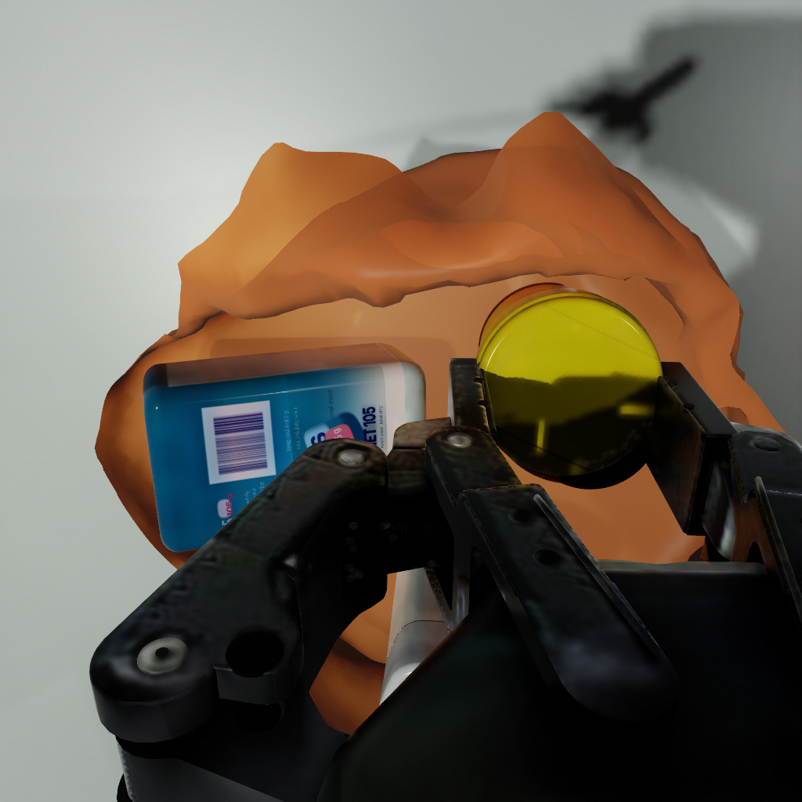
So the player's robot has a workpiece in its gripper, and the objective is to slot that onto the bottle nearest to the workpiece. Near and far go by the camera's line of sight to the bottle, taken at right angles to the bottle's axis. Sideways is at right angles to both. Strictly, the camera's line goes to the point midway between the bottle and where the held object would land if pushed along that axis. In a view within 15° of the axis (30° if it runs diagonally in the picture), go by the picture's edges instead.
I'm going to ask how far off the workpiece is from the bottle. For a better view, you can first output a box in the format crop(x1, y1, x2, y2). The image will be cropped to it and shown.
crop(340, 200, 780, 640)
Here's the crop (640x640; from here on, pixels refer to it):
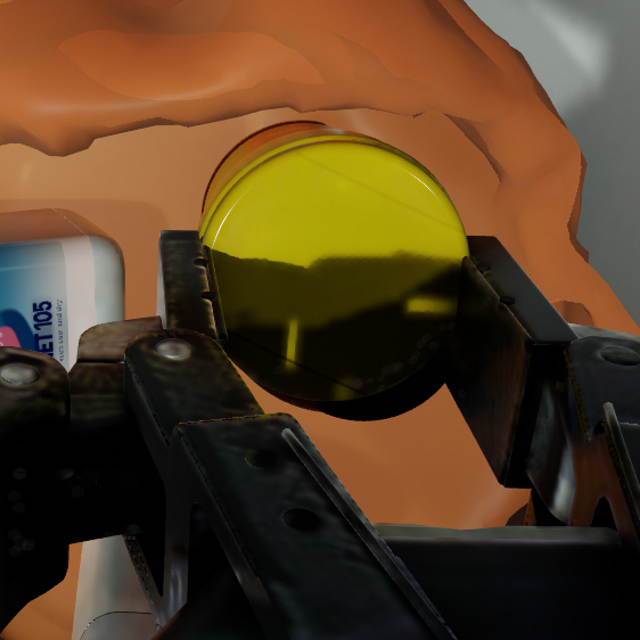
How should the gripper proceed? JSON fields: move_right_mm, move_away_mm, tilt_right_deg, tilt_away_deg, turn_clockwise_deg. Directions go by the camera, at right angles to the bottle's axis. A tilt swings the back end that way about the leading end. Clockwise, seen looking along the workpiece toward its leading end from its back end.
{"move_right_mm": 0.0, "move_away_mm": 18.4, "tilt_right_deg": 1, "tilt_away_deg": -1, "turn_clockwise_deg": 0}
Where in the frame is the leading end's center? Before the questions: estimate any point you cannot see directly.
[320, 253]
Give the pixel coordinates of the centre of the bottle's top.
[367, 331]
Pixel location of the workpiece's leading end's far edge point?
[381, 353]
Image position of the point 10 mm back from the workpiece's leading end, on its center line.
[329, 269]
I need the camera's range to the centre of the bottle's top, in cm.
19.1 cm
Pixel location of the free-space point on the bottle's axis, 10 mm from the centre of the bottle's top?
[379, 350]
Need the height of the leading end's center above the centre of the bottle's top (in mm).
8.1 mm
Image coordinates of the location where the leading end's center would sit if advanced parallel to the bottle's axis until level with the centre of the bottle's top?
[313, 242]
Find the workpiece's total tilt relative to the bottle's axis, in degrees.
1 degree
